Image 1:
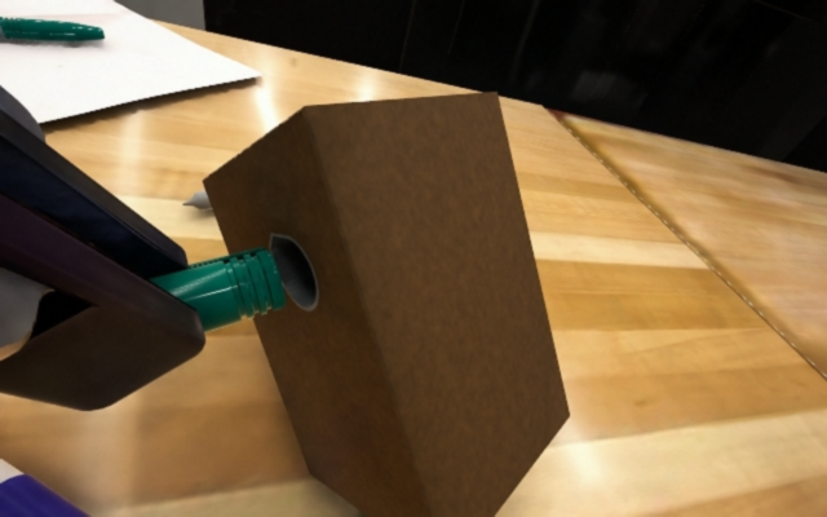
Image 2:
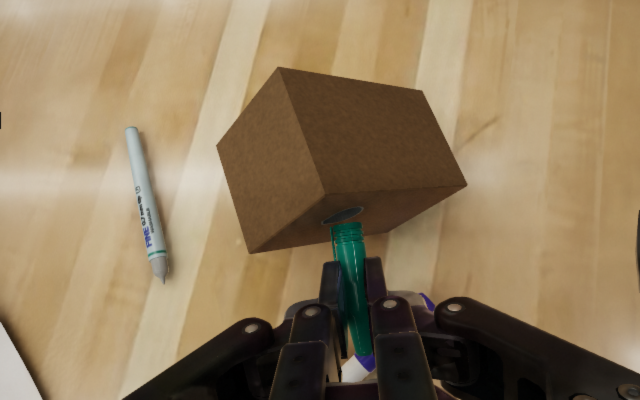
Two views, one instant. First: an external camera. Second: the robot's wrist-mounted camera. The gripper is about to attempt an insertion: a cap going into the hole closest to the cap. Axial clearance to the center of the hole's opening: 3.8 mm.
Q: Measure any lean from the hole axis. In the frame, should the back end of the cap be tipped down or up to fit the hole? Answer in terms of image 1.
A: down
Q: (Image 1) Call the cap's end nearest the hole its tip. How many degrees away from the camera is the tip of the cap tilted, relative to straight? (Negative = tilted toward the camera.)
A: -14°
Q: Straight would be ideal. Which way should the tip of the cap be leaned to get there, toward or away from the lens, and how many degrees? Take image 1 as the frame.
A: Away from the lens, 14°
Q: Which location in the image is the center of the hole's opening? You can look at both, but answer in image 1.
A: (292, 270)
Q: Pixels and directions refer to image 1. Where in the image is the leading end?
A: (275, 275)
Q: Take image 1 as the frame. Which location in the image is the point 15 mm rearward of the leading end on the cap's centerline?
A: (193, 299)
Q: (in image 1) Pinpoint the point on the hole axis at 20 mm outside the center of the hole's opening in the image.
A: (189, 308)
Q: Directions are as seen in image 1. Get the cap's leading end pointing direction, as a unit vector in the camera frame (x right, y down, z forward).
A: [0.85, -0.27, 0.45]
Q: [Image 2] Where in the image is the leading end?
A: (345, 224)
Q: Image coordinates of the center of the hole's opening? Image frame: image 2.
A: (342, 216)
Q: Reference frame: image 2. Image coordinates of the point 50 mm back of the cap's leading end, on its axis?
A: (363, 349)
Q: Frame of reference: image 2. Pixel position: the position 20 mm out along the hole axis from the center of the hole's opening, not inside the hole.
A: (359, 261)
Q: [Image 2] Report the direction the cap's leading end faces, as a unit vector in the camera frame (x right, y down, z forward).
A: [-0.14, -0.98, 0.14]
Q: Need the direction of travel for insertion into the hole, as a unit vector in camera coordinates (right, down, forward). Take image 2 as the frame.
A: [-0.33, -0.90, 0.30]
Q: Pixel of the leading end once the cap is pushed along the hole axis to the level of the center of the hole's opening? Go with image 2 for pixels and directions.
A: (342, 215)
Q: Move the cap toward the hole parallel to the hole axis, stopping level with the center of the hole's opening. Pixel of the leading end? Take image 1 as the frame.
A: (292, 269)
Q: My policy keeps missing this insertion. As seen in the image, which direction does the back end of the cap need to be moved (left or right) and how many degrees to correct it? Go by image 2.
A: Right, 12 degrees
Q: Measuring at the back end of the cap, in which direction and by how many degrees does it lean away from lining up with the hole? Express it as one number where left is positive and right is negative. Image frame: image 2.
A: +12°
